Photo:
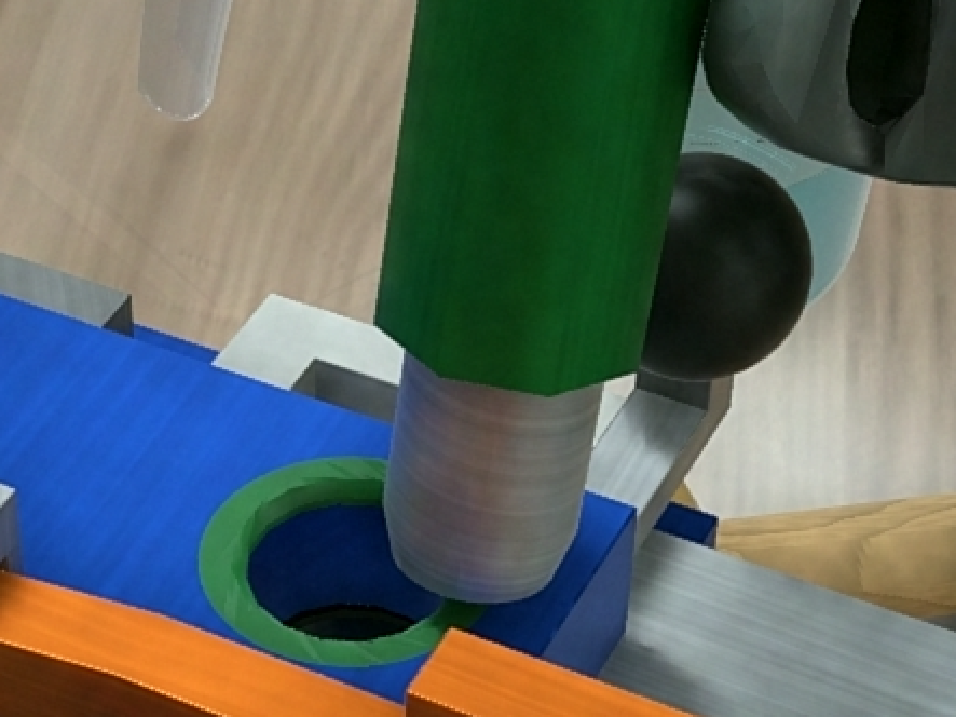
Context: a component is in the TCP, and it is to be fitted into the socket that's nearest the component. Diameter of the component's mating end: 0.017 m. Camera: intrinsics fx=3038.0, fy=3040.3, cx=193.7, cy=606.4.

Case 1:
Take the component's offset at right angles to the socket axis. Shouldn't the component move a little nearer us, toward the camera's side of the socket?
No
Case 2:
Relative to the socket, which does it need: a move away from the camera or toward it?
away
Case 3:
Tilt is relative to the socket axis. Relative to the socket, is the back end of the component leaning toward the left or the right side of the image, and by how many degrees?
Toward the right side, 6 degrees
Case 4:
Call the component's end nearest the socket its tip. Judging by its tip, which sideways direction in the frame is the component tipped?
Left
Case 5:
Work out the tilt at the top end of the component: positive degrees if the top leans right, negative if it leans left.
+6°
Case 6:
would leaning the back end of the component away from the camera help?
no
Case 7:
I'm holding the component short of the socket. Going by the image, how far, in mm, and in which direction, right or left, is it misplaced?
10.8 mm, right
